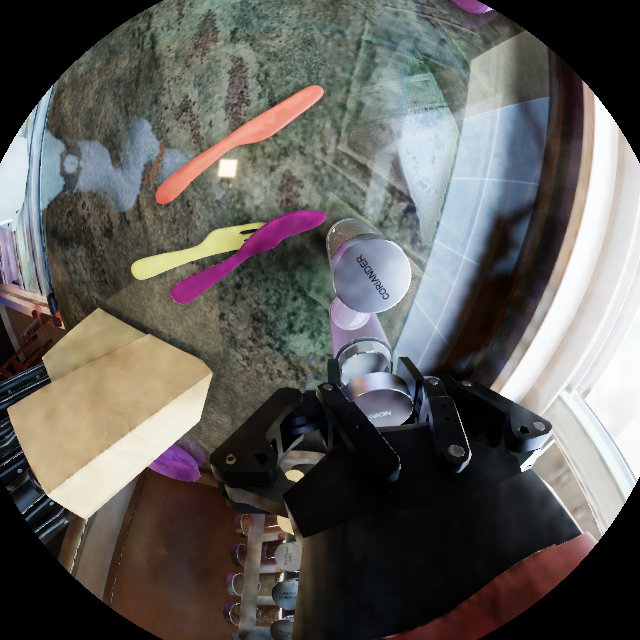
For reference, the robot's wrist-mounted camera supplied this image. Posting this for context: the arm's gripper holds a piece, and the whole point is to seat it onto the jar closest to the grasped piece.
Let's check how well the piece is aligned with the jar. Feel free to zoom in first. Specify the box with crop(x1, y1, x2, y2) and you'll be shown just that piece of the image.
crop(300, 330, 420, 450)
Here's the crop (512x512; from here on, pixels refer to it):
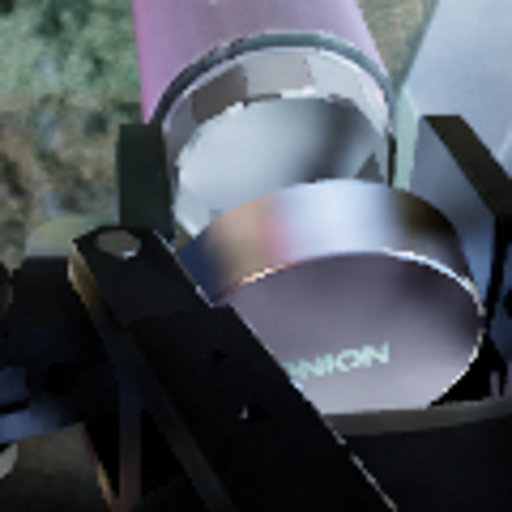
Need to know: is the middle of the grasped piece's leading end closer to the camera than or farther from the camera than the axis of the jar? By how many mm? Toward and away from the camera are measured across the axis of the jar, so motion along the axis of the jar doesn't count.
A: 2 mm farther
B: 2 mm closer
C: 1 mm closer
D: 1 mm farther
B
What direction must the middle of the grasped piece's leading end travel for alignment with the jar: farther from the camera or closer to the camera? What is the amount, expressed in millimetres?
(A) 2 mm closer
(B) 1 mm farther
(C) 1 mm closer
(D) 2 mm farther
D
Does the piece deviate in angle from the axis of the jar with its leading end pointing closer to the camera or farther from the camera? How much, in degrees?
0°
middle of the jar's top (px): (284, 180)
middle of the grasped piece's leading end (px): (313, 291)
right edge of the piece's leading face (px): (462, 253)
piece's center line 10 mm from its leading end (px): (324, 347)
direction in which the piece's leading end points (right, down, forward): [0.00, -0.51, 0.86]
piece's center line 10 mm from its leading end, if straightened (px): (326, 346)
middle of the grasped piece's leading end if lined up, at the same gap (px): (314, 301)
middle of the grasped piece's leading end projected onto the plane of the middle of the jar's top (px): (283, 171)
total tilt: 1°
